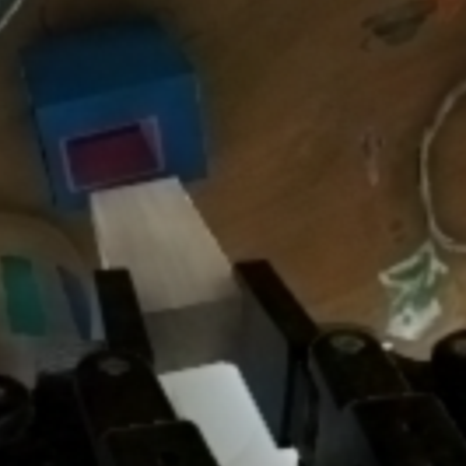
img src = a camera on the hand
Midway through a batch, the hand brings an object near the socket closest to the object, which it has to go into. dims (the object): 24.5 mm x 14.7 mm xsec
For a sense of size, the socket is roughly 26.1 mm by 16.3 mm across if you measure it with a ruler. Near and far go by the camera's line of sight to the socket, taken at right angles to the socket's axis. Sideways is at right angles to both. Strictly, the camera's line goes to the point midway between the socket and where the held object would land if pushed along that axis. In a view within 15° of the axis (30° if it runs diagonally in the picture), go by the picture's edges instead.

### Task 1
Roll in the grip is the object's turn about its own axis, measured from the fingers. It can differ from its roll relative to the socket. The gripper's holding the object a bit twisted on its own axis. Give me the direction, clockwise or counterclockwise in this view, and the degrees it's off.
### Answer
Counterclockwise, 8°

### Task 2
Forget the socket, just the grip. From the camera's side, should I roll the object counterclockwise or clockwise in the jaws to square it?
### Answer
clockwise

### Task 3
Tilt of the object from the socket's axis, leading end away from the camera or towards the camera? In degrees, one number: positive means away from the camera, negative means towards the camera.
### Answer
12

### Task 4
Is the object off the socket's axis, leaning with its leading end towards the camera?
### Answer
No

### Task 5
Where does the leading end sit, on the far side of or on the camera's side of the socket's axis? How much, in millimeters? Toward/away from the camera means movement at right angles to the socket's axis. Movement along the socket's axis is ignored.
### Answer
Far side, 7.9 mm

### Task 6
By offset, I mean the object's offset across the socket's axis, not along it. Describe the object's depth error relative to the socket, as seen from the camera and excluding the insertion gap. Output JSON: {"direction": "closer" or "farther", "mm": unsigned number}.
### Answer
{"direction": "farther", "mm": 7.9}
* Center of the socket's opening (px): [112, 154]
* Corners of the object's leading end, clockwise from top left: [88, 192], [176, 176], [183, 225], [96, 241]
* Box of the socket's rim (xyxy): [63, 119, 159, 189]
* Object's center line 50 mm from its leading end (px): [167, 285]
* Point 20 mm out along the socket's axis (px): [127, 188]
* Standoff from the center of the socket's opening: 19.0 mm
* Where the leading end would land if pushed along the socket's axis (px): [122, 176]
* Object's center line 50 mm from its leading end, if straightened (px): [183, 321]
